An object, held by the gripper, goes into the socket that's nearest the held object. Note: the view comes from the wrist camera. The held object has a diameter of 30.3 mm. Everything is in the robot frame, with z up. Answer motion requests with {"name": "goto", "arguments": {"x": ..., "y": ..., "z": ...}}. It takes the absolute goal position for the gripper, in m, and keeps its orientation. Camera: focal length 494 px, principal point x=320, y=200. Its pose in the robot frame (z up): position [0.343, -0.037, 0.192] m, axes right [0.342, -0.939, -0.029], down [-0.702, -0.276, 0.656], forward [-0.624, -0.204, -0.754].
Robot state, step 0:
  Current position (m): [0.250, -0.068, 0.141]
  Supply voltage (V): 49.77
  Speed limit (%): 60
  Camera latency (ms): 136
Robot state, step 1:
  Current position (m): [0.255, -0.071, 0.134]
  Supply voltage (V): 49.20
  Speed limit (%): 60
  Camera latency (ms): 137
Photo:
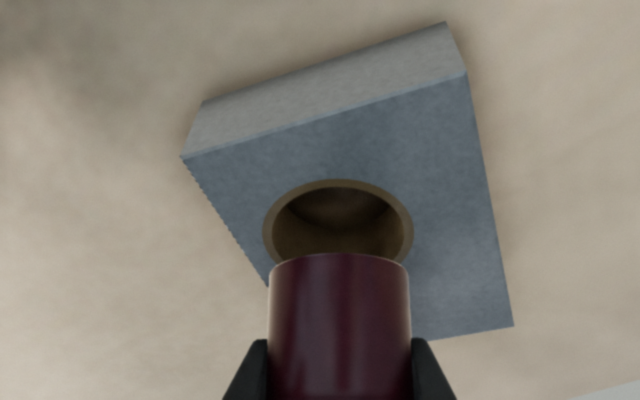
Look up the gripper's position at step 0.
[0.250, -0.068, 0.141]
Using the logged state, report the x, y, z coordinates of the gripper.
[0.255, -0.071, 0.134]
